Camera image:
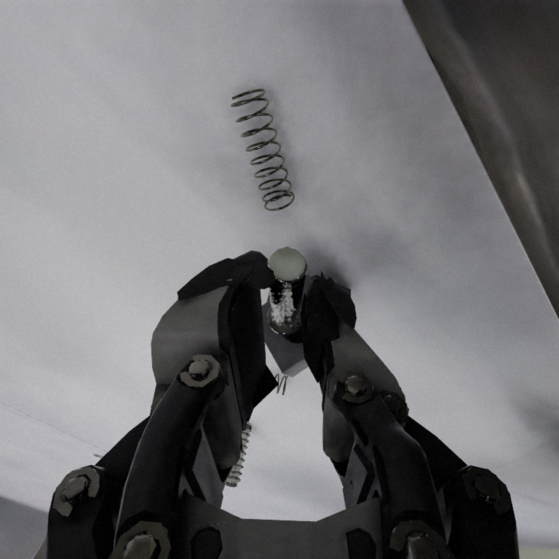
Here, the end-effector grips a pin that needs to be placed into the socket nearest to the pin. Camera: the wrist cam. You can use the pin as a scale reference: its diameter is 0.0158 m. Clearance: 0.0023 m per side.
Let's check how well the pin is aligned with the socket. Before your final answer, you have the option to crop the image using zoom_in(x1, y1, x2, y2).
zoom_in(180, 240, 360, 420)
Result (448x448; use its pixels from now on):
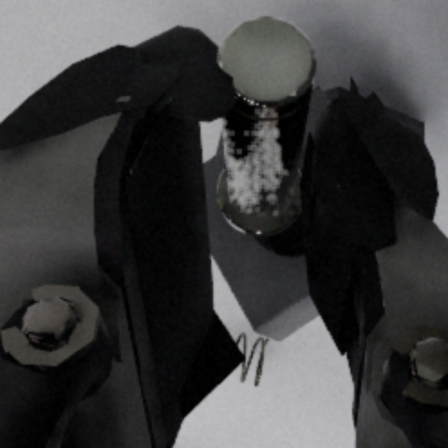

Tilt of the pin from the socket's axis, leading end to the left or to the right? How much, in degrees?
Left, 16 degrees

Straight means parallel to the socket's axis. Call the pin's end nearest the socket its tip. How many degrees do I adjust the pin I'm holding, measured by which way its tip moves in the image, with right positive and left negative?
16°

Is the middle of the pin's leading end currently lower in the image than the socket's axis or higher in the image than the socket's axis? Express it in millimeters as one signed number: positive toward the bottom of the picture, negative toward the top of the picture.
2.5

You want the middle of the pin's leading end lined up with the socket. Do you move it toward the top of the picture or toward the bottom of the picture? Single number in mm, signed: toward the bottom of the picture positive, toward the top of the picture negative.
-2.5

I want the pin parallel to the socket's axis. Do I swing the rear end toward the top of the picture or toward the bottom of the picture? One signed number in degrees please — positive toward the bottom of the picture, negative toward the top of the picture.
0
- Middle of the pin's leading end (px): [260, 194]
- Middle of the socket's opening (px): [293, 206]
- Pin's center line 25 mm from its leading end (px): [262, 150]
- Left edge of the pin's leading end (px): [217, 194]
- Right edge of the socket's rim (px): [342, 202]
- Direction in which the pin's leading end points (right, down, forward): [0.00, 0.38, 0.93]
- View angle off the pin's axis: 16 degrees
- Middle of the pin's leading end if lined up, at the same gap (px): [267, 180]
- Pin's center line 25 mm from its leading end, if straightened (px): [217, 153]
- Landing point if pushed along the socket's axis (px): [287, 218]
